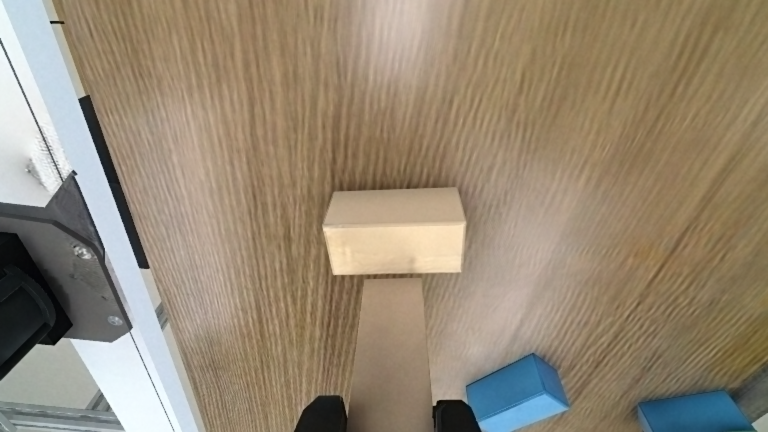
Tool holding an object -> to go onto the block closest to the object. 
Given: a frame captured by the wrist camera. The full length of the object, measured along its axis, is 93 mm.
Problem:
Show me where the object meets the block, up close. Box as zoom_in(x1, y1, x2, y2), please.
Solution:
zoom_in(220, 142, 510, 432)
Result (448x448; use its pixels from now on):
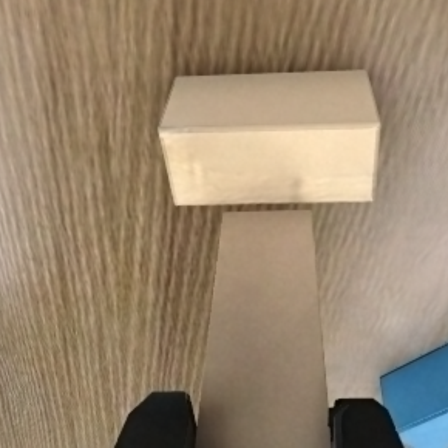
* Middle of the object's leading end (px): (268, 234)
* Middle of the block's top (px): (270, 168)
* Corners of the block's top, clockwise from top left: (156, 129), (382, 123), (375, 204), (172, 207)
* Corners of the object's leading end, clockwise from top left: (222, 211), (311, 208), (313, 257), (228, 259)
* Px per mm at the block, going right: 3.4
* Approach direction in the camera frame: [0.04, -0.57, 0.82]
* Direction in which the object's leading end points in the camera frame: [0.04, -0.42, 0.91]
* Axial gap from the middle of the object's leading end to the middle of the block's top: 2.5 mm
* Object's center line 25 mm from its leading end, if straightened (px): (267, 301)
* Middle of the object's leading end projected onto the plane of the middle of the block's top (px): (268, 228)
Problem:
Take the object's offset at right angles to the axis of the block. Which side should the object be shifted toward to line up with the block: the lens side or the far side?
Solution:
the lens side
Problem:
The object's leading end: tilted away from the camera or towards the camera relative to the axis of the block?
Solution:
Away
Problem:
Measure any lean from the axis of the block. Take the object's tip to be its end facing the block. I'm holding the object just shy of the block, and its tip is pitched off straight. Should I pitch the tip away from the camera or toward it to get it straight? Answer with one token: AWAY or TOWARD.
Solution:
TOWARD
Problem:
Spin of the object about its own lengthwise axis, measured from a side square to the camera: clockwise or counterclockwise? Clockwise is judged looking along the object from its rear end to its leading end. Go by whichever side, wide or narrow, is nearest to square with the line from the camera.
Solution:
Counterclockwise
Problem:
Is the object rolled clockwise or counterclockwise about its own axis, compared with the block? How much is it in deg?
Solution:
1° counterclockwise
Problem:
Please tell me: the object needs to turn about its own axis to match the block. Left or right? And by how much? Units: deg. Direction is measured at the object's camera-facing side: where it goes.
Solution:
1° right
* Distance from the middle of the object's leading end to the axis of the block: 25.4 mm
